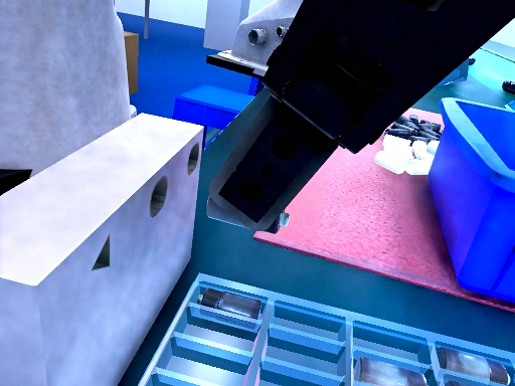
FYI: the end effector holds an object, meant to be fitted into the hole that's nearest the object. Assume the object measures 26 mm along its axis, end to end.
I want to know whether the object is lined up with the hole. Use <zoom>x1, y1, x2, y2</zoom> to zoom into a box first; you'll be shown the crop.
<zoom>130, 60, 340, 270</zoom>
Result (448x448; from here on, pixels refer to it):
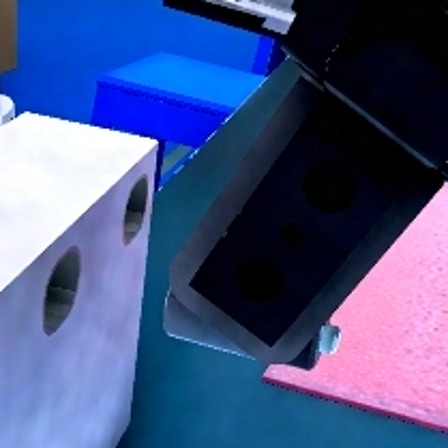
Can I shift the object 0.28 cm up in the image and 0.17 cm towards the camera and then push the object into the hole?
Not yet. That move goes the wrong way. Swing the object's rear end 5 degrees away from the camera, pivoting on its leading end. Shift the object 0.28 cm down in the image and 0.17 cm towards the camera. Then slide it straight in.
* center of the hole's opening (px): [62, 290]
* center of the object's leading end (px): [176, 298]
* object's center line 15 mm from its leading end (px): [266, 322]
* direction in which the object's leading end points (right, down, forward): [-0.95, -0.25, 0.19]
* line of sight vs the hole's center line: 72 degrees
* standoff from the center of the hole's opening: 1.77 cm
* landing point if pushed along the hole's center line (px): [70, 273]
